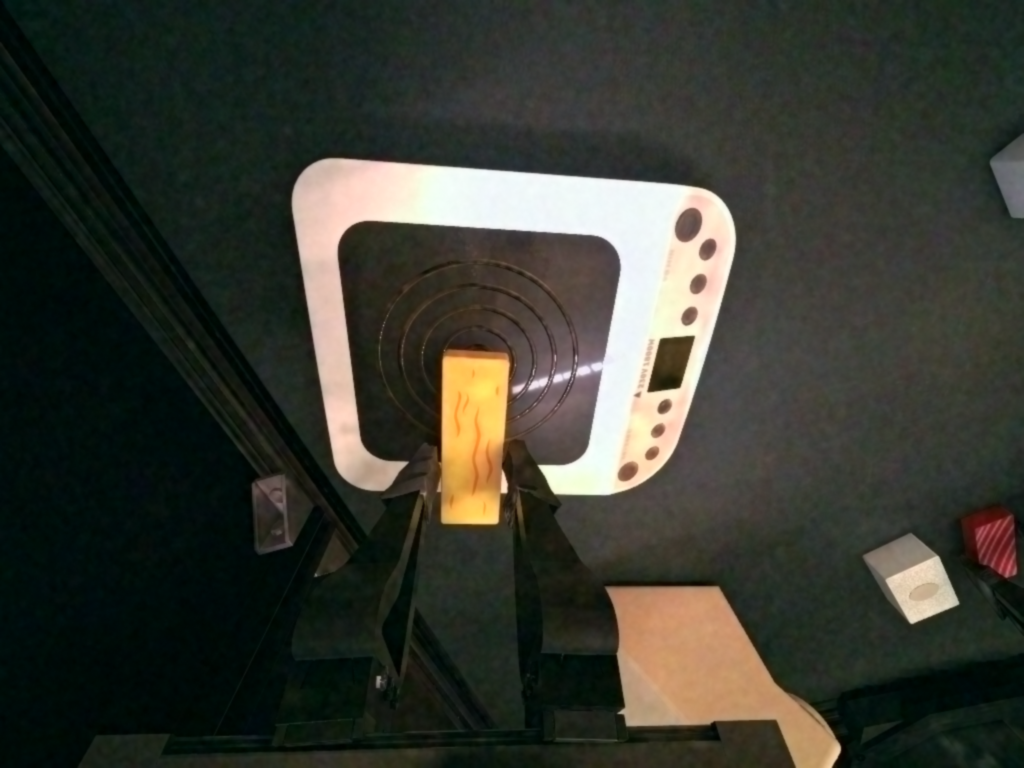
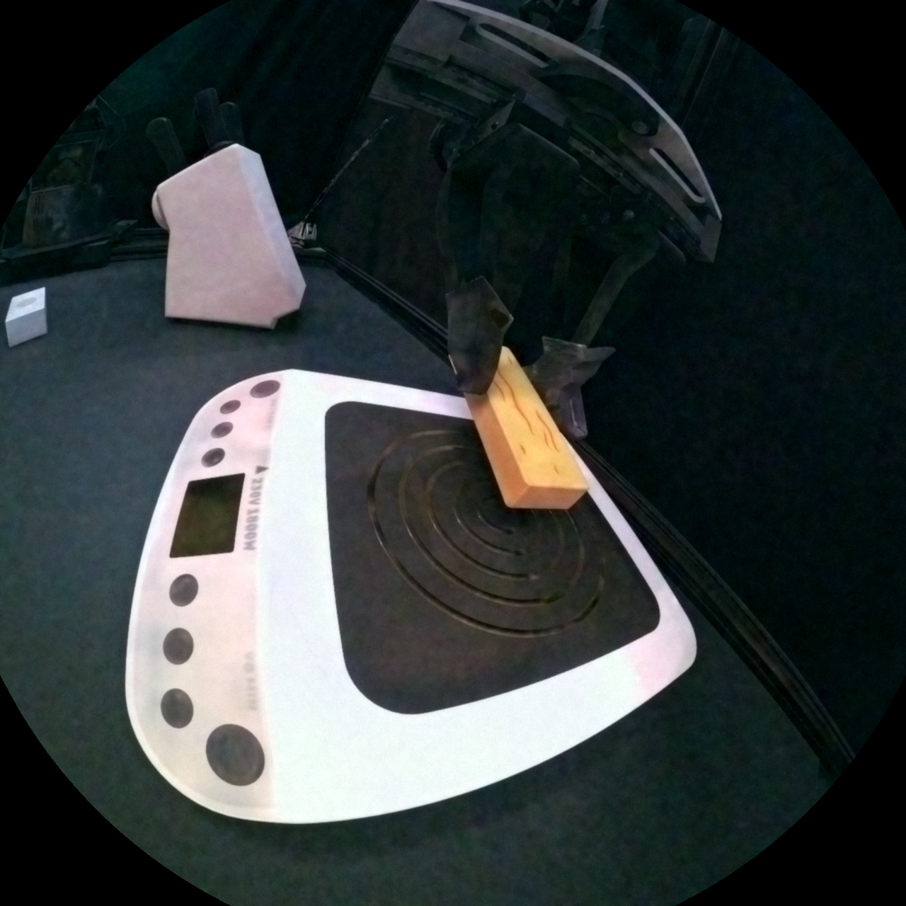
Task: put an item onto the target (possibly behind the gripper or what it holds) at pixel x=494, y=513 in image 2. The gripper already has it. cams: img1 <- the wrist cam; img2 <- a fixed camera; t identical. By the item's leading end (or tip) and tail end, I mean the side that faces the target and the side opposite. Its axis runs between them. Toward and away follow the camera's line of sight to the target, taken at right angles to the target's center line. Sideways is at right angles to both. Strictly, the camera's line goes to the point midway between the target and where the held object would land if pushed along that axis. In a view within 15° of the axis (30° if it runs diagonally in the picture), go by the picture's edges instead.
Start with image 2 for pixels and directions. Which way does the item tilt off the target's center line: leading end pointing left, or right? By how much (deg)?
left, 5°
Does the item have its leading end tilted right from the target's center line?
no
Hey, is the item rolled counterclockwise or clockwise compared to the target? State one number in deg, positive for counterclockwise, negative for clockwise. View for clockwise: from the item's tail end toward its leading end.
0
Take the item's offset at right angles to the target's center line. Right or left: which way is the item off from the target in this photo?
It's off to the left.
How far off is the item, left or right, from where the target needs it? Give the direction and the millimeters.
15 mm left
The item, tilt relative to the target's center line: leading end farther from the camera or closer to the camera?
farther
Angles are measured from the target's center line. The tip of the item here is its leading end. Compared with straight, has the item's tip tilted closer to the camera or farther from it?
Farther from the camera.
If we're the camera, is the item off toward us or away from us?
away from us
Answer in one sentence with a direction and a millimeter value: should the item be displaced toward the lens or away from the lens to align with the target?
It should be displaced 21 mm toward the lens.
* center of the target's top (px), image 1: x=483, y=362
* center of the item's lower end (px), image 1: x=473, y=434
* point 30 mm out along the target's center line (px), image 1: x=481, y=394
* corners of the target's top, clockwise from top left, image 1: x=279, y=152, x=686, y=182, x=613, y=496, x=337, y=491
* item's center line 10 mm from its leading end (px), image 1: x=472, y=445
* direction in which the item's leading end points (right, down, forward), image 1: [-0.06, -0.33, 0.94]
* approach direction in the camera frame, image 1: [-0.05, -0.46, 0.89]
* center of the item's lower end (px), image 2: x=500, y=421
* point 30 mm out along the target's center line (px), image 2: x=539, y=445
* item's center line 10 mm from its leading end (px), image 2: x=514, y=400
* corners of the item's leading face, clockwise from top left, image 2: x=446, y=355, x=497, y=368, x=569, y=510, x=505, y=510
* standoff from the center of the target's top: 21 mm
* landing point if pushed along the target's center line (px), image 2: x=477, y=463
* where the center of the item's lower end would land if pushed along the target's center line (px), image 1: x=475, y=410
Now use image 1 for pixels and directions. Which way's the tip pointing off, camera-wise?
Away from the camera.
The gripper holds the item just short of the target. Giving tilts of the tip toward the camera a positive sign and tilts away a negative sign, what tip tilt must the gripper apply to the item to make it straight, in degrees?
+8°
